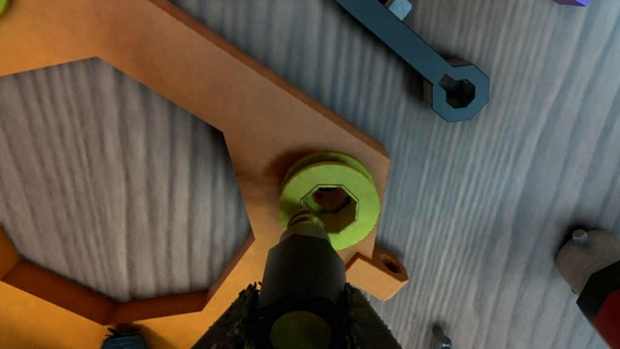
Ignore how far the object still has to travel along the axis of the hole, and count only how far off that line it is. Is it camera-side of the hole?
No.

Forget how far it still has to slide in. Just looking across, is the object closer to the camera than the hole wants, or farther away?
farther away

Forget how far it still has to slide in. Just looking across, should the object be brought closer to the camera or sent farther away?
closer

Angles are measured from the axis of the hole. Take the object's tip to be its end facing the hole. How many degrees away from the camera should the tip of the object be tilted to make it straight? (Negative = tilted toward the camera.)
-6°

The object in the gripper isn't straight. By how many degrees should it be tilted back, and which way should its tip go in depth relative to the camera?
6°, tip toward the camera

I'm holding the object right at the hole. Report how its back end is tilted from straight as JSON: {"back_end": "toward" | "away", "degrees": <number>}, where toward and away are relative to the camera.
{"back_end": "toward", "degrees": 6}

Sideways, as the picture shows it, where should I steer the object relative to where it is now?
Further right
